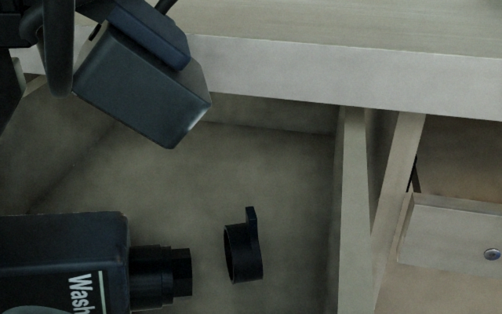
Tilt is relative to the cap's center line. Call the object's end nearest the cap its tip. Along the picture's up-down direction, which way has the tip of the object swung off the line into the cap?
Downward
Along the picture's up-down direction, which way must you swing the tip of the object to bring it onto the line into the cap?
Upward
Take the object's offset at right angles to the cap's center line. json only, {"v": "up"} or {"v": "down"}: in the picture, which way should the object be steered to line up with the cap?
{"v": "up"}
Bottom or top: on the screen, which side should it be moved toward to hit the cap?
top
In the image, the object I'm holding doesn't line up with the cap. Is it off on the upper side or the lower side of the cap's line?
lower
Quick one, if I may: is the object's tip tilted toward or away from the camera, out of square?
Away
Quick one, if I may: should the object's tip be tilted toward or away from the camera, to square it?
Toward
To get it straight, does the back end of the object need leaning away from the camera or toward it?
Away from the camera
